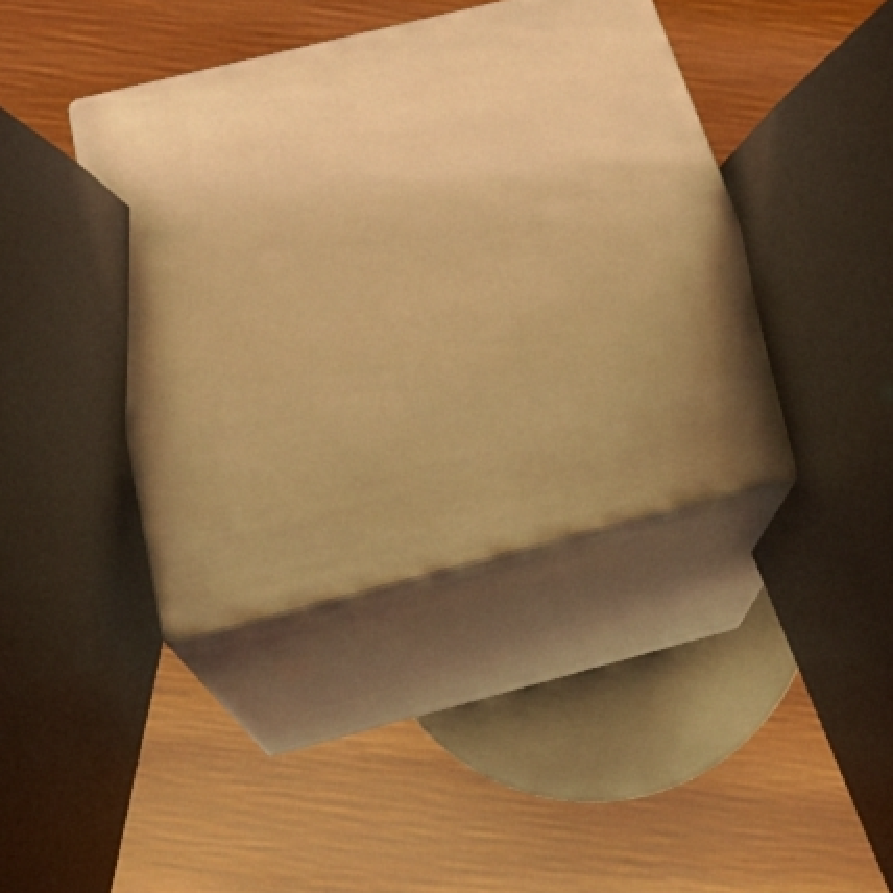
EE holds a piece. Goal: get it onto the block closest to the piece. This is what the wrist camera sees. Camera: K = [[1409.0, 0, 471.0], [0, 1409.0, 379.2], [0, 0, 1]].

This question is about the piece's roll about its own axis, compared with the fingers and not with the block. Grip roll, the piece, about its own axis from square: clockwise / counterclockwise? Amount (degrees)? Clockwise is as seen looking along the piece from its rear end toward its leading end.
Counterclockwise, 10°

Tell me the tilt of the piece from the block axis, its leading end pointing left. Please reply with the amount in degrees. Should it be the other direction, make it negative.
-2

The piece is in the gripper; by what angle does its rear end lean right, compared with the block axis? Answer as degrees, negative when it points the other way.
-2

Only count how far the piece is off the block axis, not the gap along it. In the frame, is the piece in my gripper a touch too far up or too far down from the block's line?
up

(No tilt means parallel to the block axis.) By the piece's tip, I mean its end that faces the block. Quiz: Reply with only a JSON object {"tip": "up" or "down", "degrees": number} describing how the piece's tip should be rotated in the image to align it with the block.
{"tip": "up", "degrees": 18}

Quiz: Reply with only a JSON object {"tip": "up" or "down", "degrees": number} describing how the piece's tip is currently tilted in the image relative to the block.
{"tip": "down", "degrees": 18}
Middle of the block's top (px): (592, 567)
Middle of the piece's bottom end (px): (449, 479)
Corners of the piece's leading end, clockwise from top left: (181, 343), (606, 238), (744, 628), (266, 759)
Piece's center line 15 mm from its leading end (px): (441, 386)
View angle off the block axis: 7°
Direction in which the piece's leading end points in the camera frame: [0.02, 0.40, 0.91]
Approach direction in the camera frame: [-0.03, 0.11, 0.99]
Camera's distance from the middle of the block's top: 9.8 cm

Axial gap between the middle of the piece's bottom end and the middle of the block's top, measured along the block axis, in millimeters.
Can't tell exactly from nearly end-on: roughly 1 to 12 mm. A side view would settle it.
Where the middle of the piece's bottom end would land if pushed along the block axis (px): (448, 482)
